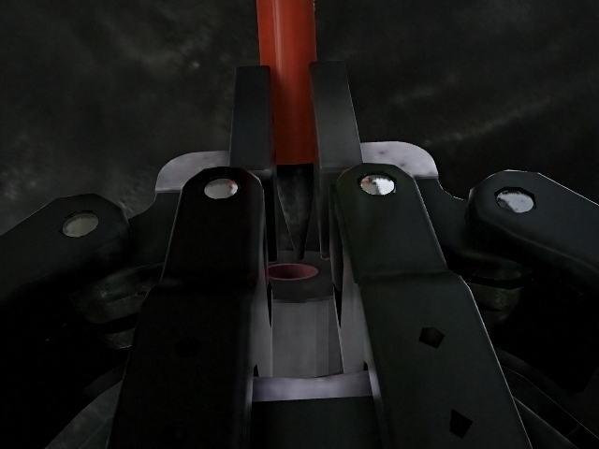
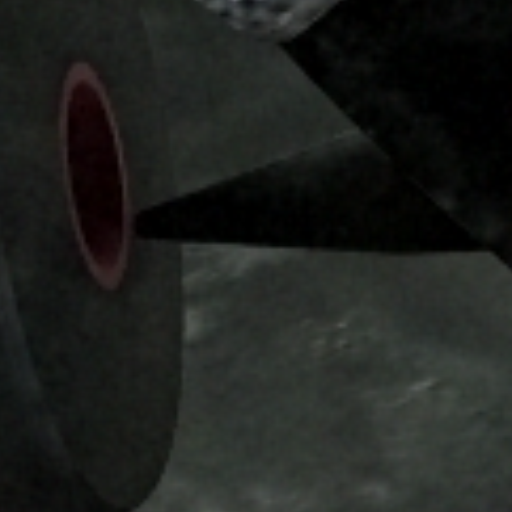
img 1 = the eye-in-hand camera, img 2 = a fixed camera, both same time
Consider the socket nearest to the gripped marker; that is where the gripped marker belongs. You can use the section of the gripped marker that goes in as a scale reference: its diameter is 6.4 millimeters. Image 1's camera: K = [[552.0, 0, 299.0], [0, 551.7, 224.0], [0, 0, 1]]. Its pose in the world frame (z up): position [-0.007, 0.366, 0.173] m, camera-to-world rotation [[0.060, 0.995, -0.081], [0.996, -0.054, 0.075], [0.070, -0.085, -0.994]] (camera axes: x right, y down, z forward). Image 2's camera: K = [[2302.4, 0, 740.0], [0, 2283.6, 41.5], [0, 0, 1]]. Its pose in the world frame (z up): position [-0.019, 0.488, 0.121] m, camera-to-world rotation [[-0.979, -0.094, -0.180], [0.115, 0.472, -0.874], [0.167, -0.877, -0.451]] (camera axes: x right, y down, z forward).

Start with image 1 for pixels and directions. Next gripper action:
Swing the gripped marker's tail end 3 degrees right, pivoting on its leading end. Shift the gripped marker 3 mm left and 2 mm to the near side. Then push it straight in.
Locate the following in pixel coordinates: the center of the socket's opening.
(288, 271)
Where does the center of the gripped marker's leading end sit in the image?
(300, 259)
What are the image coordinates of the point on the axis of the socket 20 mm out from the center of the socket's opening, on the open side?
(287, 182)
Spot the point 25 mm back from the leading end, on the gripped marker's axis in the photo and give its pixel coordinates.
(293, 149)
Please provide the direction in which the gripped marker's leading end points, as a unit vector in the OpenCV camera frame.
[0.06, 0.98, 0.19]
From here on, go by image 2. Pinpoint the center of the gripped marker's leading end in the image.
(133, 226)
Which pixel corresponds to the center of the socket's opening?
(96, 175)
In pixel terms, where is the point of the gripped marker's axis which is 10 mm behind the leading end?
(309, 199)
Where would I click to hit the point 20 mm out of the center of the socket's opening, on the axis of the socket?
(443, 125)
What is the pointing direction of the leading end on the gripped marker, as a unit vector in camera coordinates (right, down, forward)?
[-0.99, 0.15, -0.07]
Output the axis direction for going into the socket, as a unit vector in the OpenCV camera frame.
[-0.99, 0.14, -0.02]
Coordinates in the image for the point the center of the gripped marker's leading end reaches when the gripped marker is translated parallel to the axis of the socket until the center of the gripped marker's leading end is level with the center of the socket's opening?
(98, 231)
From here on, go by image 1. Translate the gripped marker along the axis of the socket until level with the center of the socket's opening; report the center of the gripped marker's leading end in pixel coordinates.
(300, 268)
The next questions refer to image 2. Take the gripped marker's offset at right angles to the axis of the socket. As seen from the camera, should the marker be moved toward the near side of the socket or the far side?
far
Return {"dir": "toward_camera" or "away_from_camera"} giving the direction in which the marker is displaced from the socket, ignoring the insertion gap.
{"dir": "toward_camera"}
